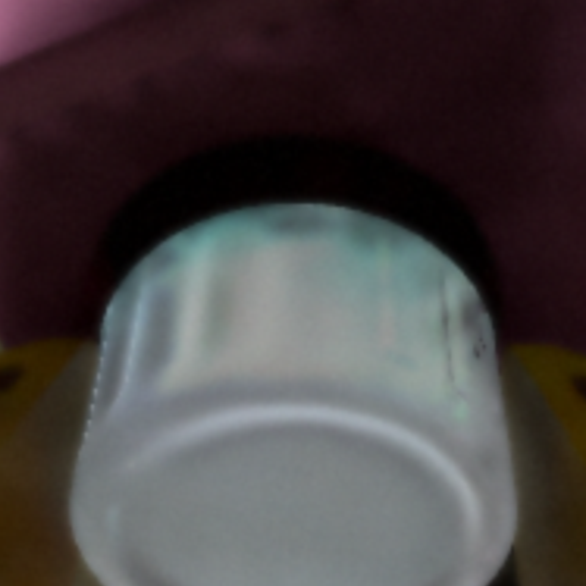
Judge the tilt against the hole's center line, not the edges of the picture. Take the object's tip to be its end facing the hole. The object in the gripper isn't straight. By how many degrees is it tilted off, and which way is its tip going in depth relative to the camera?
4°, tip toward the camera
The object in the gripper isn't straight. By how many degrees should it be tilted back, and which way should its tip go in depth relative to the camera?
4°, tip away from the camera
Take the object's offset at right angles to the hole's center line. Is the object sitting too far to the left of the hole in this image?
No
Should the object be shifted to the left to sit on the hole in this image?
Yes
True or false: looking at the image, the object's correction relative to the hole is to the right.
False
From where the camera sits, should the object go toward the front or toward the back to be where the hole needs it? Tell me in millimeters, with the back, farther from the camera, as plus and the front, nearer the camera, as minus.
-3.3 mm
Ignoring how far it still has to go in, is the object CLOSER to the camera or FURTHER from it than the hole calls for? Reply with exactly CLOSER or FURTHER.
FURTHER
